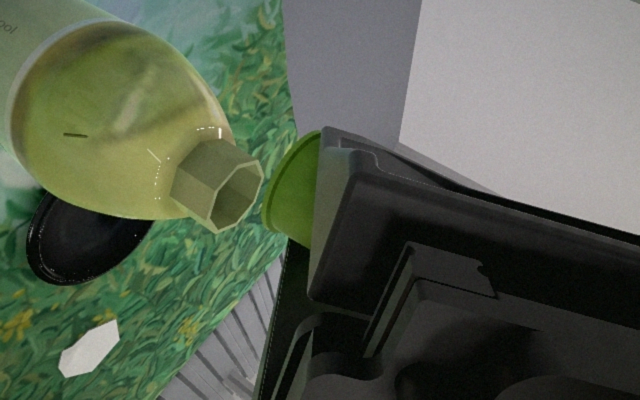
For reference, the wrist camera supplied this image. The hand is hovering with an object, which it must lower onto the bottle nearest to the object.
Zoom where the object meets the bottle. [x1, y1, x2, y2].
[160, 0, 430, 270]
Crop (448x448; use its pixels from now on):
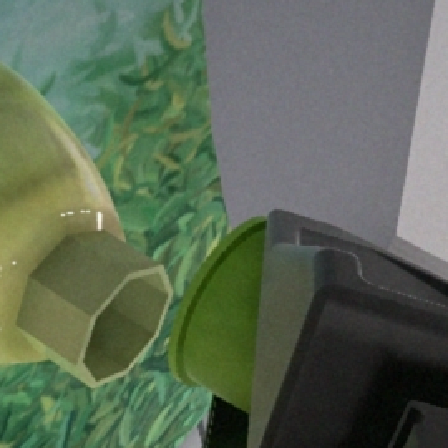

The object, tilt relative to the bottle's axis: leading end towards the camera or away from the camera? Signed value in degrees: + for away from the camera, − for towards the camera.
1

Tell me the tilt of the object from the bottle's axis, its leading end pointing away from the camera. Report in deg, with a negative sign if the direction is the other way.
1

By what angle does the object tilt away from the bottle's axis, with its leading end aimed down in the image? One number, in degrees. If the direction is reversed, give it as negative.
1

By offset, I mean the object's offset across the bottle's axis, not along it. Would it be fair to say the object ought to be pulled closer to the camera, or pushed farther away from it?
pushed

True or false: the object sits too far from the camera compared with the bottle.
False
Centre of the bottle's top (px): (127, 327)
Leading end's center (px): (228, 301)
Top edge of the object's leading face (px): (276, 220)
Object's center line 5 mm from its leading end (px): (251, 314)
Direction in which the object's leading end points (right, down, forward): [-0.81, -0.47, 0.34]
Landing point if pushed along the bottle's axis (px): (152, 255)
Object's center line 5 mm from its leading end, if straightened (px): (251, 314)
